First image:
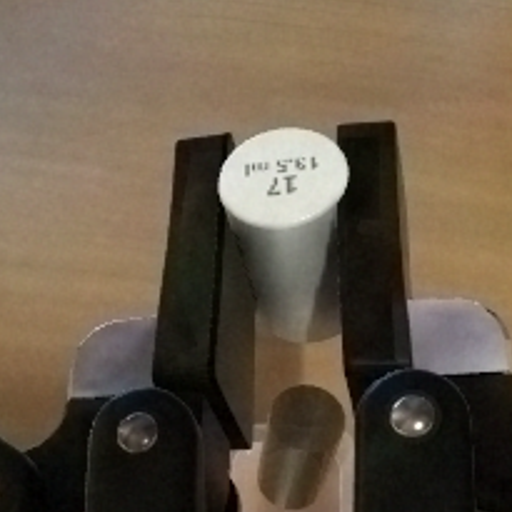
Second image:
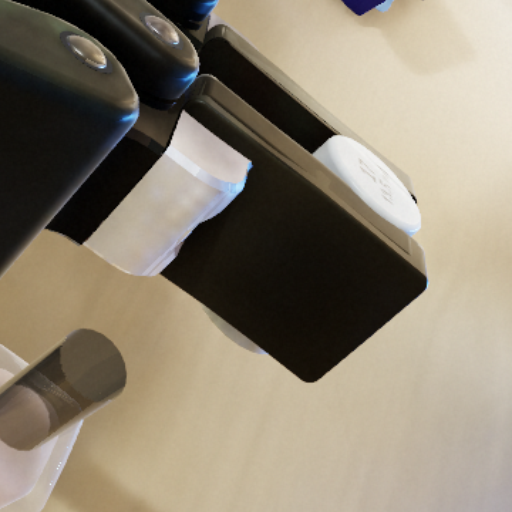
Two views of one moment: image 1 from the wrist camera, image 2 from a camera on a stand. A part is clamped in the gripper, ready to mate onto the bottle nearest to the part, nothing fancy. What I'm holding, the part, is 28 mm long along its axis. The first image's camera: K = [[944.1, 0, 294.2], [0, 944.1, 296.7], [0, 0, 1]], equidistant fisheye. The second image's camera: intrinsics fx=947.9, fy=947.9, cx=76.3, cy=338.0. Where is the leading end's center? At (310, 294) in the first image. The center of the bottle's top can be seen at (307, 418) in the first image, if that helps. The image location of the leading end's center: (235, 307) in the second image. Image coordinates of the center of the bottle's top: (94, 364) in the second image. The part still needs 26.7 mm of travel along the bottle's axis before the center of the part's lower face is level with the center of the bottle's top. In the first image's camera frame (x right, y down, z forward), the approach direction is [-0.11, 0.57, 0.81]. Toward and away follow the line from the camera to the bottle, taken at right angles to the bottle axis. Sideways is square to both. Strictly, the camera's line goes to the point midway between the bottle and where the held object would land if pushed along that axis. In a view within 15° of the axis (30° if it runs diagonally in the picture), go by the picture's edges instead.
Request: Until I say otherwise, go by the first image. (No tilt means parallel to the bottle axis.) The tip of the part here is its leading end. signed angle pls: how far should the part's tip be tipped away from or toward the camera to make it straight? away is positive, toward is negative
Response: -5°

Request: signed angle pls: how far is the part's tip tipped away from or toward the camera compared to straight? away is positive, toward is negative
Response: +5°

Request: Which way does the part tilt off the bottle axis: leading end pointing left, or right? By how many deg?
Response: 14 degrees right

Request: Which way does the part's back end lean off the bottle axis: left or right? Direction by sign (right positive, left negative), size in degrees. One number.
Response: -14

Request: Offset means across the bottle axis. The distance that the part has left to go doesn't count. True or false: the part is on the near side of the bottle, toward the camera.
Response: False

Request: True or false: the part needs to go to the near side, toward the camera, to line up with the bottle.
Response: True

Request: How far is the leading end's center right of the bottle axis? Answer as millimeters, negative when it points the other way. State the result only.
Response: -4.2

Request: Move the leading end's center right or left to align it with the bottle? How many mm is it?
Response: 4.2 mm right
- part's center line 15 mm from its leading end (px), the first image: (296, 233)
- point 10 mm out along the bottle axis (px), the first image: (315, 389)
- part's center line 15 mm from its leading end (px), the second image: (309, 241)
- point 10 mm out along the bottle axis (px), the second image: (129, 340)
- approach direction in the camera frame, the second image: [-0.53, 0.40, 0.74]
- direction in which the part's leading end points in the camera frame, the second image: [-0.58, 0.58, 0.57]
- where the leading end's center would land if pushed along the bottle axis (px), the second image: (130, 375)
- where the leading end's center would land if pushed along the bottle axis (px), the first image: (290, 383)

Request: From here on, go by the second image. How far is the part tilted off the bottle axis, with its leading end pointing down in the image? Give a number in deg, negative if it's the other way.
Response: 8

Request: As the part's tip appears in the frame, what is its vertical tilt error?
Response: Tip tilted down
